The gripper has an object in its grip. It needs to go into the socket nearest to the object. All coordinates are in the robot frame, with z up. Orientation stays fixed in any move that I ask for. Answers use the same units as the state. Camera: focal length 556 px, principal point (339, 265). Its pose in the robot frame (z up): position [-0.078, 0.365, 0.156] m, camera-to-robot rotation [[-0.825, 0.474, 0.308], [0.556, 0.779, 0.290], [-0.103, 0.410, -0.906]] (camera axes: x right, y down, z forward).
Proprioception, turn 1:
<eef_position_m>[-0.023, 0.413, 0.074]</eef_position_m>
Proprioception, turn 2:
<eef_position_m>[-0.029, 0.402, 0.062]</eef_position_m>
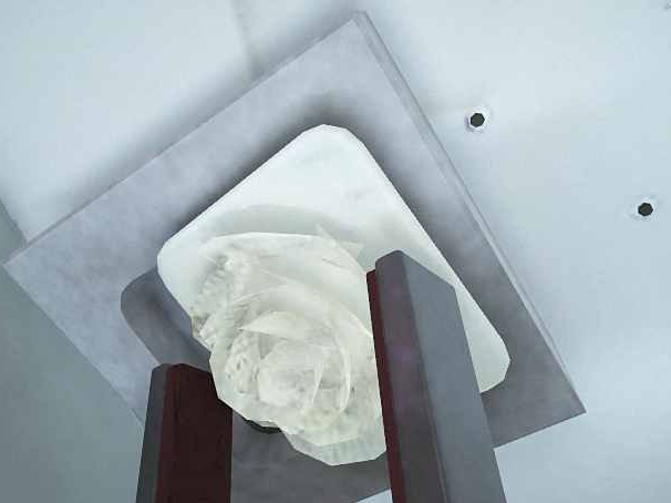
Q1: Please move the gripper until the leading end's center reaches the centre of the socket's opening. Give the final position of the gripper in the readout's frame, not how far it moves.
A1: [-0.007, 0.409, 0.048]
